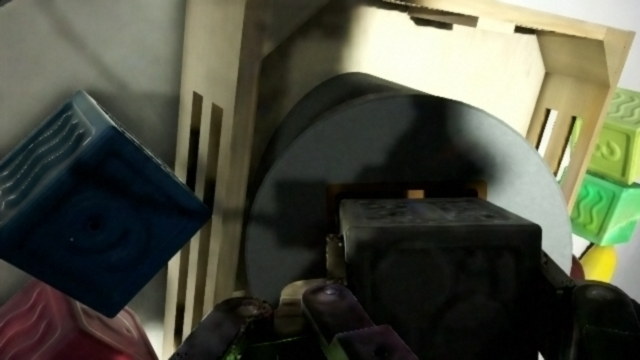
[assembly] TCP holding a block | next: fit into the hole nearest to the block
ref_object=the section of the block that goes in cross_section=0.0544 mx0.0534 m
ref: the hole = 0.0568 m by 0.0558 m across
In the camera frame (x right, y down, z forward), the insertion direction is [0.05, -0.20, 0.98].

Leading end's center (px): (410, 268)
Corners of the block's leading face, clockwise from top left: (339, 198), (482, 196), (479, 336), (341, 338)
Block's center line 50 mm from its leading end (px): (440, 319)
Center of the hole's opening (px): (406, 259)
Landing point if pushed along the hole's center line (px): (406, 257)
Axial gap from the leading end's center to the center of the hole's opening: 11.8 mm
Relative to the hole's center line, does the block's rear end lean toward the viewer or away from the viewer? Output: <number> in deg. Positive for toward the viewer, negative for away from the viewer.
+4.1
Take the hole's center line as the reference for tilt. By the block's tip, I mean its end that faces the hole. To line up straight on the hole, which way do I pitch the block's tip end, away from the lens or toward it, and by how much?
Toward the lens, 4.1°
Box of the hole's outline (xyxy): [334, 188, 478, 325]
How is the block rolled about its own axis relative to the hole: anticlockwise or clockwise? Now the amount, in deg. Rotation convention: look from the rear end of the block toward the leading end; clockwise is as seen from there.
Clockwise, 1.1°
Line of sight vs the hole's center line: 21.3°
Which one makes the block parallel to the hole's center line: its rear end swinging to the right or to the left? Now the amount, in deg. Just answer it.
Left, 3.9°
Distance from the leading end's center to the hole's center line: 0.7 mm
